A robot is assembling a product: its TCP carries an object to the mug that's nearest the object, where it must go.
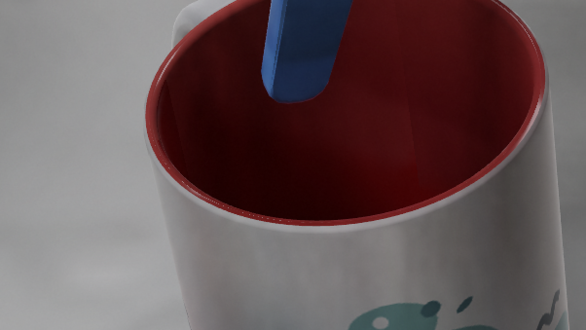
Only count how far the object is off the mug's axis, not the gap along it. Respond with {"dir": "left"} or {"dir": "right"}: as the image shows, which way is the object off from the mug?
{"dir": "left"}
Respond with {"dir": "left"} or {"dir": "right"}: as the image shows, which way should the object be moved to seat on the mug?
{"dir": "right"}
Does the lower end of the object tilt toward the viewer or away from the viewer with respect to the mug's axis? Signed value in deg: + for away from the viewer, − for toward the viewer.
3
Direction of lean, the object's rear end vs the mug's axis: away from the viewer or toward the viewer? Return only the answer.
toward
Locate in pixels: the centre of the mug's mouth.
(344, 89)
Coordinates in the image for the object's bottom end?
(290, 95)
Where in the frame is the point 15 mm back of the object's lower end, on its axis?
(303, 38)
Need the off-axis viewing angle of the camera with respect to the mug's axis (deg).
51
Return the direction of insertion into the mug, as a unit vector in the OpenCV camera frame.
[0.13, 0.74, 0.66]
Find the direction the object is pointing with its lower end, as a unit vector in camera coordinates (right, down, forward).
[-0.18, 0.73, 0.67]
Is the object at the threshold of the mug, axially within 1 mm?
yes
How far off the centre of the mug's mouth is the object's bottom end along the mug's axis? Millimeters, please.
0.7 mm
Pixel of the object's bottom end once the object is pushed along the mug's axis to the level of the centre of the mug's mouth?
(290, 98)
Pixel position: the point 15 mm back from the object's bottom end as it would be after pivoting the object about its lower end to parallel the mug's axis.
(280, 37)
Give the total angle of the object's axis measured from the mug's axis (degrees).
17
